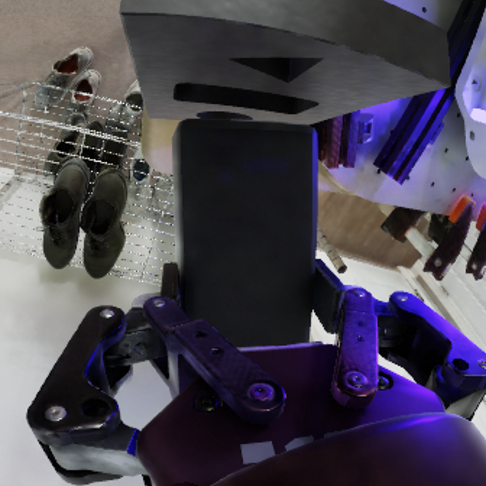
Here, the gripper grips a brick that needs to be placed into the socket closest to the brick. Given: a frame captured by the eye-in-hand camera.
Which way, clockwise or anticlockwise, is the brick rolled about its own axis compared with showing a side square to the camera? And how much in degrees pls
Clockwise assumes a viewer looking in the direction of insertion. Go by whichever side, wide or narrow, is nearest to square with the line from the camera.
Clockwise, 17°
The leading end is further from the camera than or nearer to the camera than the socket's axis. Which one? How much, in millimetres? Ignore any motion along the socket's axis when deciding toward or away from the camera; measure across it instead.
Hard to tell from this view: somewhere between 11.0 mm nearer and 1.0 mm further. I'd look again from closer, or from another side.
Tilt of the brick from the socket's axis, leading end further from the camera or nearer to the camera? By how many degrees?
0°
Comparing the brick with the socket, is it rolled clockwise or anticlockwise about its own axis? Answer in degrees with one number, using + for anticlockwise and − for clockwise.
-3
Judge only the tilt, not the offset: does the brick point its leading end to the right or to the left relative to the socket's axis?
Left
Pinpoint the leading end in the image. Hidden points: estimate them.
(242, 124)
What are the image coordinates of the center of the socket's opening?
(243, 99)
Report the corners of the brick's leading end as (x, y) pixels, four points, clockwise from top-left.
(180, 116), (316, 123), (289, 132), (173, 129)
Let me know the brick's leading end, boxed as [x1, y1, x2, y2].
[173, 116, 316, 132]
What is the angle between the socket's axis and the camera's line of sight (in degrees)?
76°
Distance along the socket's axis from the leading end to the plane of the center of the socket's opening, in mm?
13.4 mm
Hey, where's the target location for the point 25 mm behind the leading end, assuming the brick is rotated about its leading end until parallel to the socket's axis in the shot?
(238, 176)
